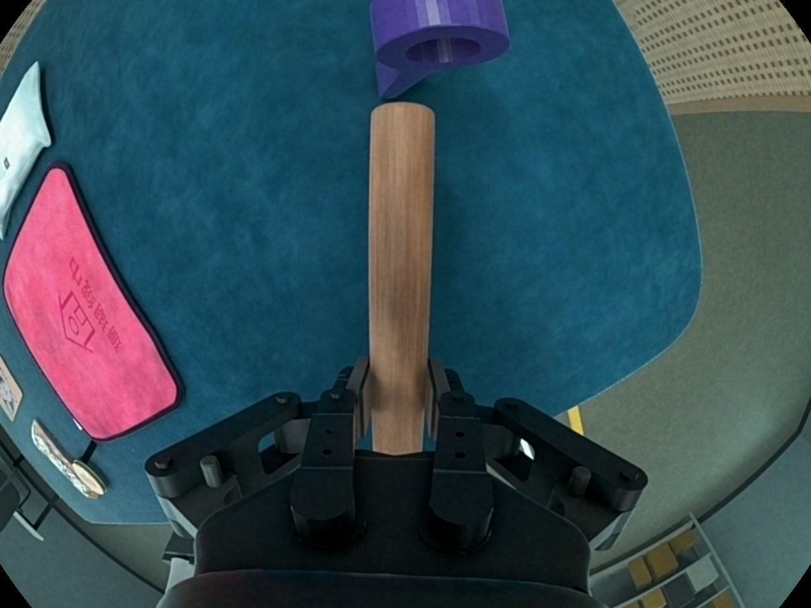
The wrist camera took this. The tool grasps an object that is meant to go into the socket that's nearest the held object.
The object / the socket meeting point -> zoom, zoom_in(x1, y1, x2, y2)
zoom_in(200, 0, 570, 370)
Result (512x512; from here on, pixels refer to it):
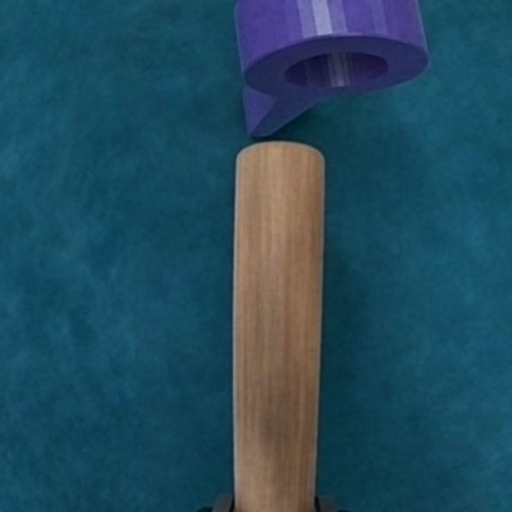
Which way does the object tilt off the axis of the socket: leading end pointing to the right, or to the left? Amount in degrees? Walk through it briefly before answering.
Leading end at [280, 152]
50 mm back along its center line: [277, 322]
If it were straight, that would be at [301, 318]
The difference has a component of 22.5 px to the left
At about 3.43 px/mm, that's 22.5 / 3.43 = 6.6 mm
Its rear end leans asin(6.6 / 50) = 8° that way, so its leading end points to the right
So: 8° right
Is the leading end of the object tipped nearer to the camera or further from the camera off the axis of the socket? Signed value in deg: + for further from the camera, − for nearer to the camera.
7
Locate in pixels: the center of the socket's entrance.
[336, 71]
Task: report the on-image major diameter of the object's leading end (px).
84
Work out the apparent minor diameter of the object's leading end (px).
25
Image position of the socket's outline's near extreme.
[337, 52]
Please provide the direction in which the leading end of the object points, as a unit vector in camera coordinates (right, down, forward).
[0.02, -0.96, -0.27]
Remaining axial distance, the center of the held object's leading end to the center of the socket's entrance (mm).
23.5 mm
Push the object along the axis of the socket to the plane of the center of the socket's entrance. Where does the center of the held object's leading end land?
[270, 79]
